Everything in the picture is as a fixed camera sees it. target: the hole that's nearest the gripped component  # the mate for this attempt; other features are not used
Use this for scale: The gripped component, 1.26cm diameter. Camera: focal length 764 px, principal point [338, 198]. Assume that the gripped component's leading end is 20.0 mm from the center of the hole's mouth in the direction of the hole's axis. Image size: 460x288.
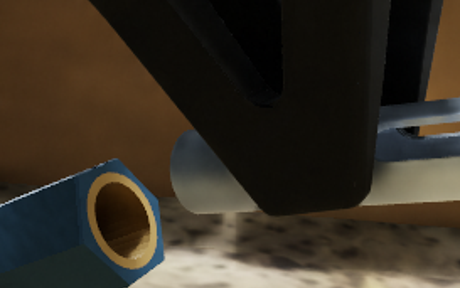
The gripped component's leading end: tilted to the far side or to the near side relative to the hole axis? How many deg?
far side, 8 degrees

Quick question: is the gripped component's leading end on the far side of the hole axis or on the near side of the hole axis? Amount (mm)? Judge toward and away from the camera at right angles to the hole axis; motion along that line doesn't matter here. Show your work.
Leading end at [198, 171], hole at [123, 220]
Gap along the axis ≈ 20.0 mm
Pushed straight in, it lands at [95, 210]
Its miss has a component of 22.9 px to the near side
Scale that way ≈ 4.02 px/mm
Offset = 22.9 / 4.02 = 5.7 mm
=> near side, 5.7 mm

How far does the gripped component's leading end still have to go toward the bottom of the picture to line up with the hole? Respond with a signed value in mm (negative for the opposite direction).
3.1

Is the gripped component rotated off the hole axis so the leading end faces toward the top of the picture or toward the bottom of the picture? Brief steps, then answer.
Leading end at [198, 171]
30 mm back along its center line: [383, 155]
If it were straight, that would be at [381, 102]
The difference has a component of 49.9 px toward the bottom of the picture
At about 7.67 px/mm, that's 49.9 / 7.67 = 6.5 mm
Its back end leans asin(6.5 / 30) = 13° that way, so its leading end points toward the top of the picture
=> up
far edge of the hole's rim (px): [146, 211]
